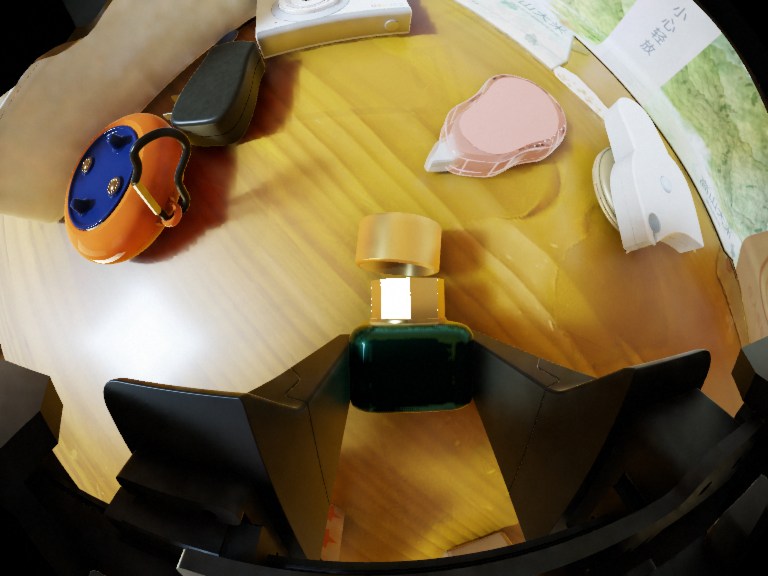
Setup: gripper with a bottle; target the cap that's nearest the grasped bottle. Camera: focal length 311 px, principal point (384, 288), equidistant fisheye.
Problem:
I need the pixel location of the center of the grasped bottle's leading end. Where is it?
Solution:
(407, 279)
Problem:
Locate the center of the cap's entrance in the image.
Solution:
(396, 269)
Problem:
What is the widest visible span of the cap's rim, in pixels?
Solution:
74 px
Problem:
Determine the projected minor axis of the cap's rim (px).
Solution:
13 px
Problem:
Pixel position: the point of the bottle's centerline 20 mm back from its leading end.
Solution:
(408, 336)
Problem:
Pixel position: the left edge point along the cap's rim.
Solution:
(359, 266)
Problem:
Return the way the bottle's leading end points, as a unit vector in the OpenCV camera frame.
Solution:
[-0.01, -1.00, 0.06]
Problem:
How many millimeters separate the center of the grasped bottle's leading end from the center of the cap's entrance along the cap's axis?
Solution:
4 mm
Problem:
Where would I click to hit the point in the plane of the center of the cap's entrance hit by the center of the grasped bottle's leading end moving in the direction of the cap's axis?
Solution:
(408, 268)
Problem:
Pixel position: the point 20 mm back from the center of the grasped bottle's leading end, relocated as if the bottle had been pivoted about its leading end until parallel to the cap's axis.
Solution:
(402, 336)
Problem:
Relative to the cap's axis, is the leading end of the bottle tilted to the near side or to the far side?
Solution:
near side
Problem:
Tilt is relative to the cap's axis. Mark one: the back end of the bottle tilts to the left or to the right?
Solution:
right
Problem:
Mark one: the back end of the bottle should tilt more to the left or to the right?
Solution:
left
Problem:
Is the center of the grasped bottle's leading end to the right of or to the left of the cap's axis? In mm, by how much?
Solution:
right, 4 mm
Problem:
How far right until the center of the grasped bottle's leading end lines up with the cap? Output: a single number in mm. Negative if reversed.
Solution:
-4
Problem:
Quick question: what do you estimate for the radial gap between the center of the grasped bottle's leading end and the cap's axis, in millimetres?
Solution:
5 mm
